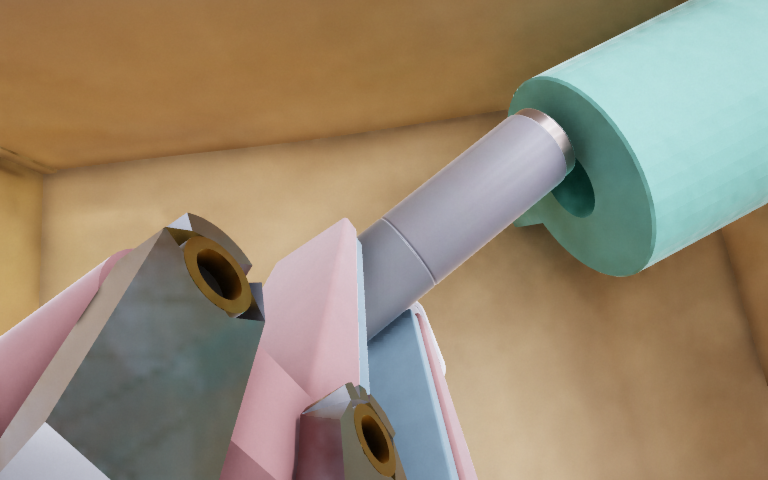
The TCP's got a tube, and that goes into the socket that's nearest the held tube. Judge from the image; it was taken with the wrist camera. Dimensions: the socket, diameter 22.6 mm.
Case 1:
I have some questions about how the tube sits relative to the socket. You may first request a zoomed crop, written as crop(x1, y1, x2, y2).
crop(260, 0, 630, 370)
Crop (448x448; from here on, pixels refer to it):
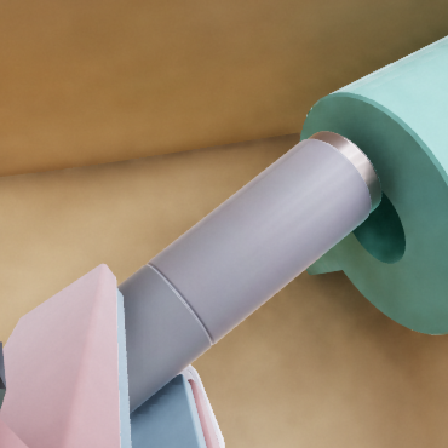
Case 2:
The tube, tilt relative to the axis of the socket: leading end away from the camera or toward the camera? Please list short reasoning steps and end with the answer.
If it were straight, the tube would be seen about 63° from end-on
It's seen about 61° from end-on
Its back end leans 63 - 61 = 2° toward the camera, so its leading end points away from the camera
Answer: away
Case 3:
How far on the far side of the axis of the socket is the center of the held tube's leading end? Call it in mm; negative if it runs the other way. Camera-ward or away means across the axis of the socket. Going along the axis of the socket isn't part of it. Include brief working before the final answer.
Leading end at (344, 171), socket at (371, 220)
Gap along the axis ≈ 4.8 mm
Pushed straight in, it lands at (363, 161)
Its miss has a component of 19.9 px toward the camera
Scale that way ≈ 2.29 px/mm
Offset = 19.9 / 2.29 = 8.7 mm
Answer: -8.7
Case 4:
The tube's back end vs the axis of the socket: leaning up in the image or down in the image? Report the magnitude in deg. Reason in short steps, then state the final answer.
Leading end at (344, 171)
50 mm back along its center line: (165, 315)
If it were straight, that would be at (139, 275)
The difference has a component of 47.9 px down in the image
At about 4.78 px/mm, that's 47.9 / 4.78 = 10.0 mm
Its back end leans asin(10.0 / 50) = 12° that way, so its leading end points up in the image
Answer: down, 12°
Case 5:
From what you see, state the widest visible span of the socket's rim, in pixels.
97 px
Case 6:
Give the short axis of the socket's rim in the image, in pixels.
48 px
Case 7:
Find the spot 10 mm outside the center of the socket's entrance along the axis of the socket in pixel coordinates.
(334, 239)
